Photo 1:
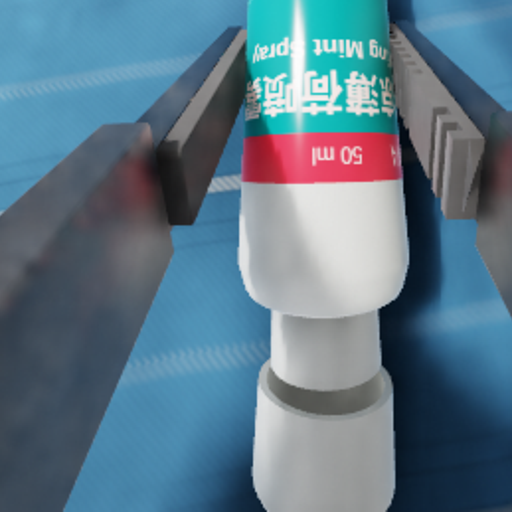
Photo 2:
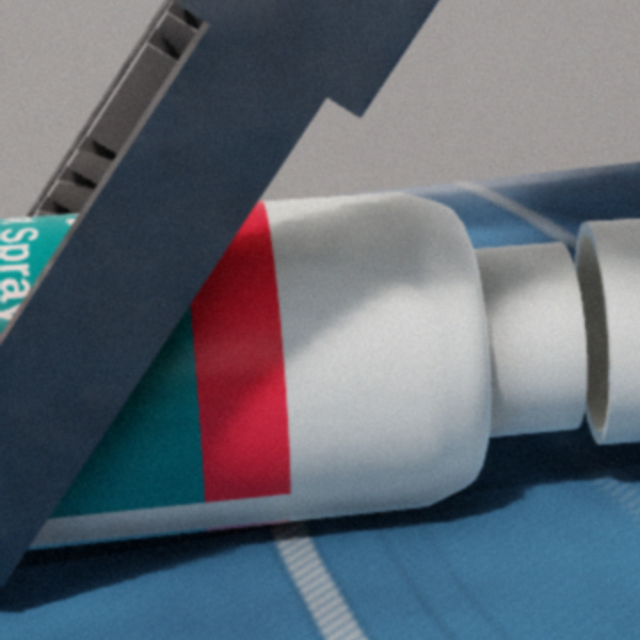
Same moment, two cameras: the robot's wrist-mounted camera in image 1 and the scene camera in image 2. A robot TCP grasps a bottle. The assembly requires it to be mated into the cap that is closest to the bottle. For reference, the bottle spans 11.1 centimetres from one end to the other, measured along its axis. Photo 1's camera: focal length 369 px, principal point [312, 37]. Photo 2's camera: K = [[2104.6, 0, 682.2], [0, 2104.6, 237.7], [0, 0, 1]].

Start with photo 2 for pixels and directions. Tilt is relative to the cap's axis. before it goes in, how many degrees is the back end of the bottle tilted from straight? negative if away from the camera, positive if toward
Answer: +3°
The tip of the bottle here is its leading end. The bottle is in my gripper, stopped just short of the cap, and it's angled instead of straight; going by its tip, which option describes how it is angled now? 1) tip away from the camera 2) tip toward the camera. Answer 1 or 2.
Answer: 1
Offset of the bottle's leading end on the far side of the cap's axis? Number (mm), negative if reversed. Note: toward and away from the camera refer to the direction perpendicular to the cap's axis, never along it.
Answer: 0.1
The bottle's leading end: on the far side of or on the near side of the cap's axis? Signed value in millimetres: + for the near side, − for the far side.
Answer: -0.1
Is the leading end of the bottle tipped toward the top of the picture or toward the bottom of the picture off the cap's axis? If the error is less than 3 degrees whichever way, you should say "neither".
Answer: neither
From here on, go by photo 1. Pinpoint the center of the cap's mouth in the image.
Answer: [325, 376]
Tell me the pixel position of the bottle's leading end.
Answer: [325, 358]
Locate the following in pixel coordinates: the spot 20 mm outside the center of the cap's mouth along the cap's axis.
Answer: [327, 254]
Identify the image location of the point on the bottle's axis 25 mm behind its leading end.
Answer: [322, 212]
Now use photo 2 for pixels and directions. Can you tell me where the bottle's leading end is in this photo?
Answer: [567, 335]
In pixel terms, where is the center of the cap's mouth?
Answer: [591, 333]
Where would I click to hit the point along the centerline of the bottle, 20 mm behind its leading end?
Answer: [384, 351]
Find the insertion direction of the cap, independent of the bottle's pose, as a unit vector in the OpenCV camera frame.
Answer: [0.98, -0.06, 0.19]
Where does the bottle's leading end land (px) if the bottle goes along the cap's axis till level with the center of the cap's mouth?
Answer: [591, 333]
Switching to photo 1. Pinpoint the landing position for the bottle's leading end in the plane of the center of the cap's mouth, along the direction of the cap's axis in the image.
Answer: [325, 376]
